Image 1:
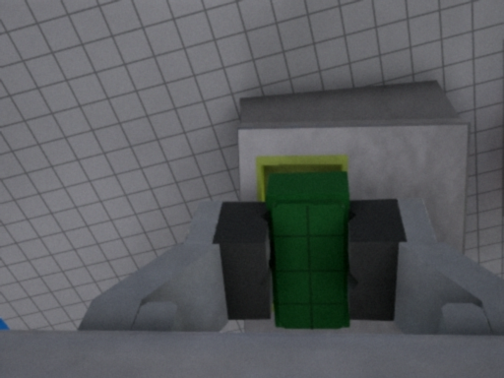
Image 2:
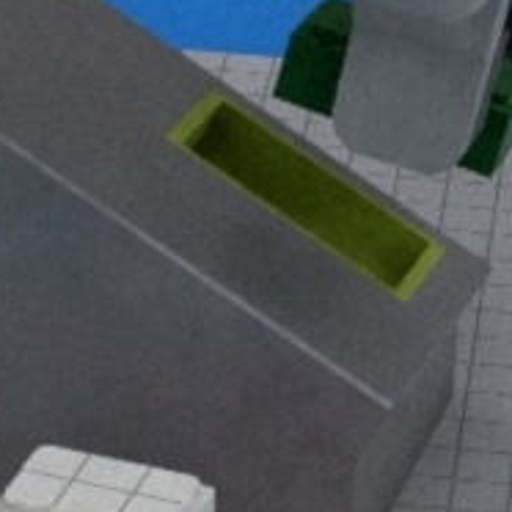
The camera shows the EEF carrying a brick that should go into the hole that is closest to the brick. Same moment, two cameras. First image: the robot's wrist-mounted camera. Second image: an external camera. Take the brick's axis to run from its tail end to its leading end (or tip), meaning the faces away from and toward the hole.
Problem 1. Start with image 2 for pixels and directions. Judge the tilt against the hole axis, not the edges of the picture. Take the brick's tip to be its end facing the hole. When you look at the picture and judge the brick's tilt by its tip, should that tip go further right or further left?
The tip should go further left.

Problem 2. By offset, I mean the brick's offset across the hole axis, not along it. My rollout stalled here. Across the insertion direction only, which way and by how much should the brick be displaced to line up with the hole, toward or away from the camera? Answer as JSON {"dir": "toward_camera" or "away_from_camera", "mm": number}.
{"dir": "away_from_camera", "mm": 2.2}

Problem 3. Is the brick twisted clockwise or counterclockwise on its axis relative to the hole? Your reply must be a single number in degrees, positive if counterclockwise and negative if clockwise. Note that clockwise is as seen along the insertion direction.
1

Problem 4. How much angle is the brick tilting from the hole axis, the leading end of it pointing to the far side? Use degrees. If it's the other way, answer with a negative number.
-1
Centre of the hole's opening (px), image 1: (302, 236)
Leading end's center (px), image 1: (310, 239)
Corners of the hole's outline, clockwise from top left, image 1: (260, 165), (342, 163), (342, 304), (265, 303)
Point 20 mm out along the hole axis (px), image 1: (301, 263)
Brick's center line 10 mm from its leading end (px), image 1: (309, 266)
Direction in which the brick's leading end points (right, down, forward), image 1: [0.10, -0.45, 0.89]
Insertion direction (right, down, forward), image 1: [0.10, -0.21, 0.97]
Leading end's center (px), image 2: (394, 119)
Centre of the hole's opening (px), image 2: (307, 194)
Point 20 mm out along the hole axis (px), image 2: (380, 82)
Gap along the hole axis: 17.5 mm
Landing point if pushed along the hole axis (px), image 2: (330, 217)
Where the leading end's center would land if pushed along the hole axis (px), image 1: (310, 218)
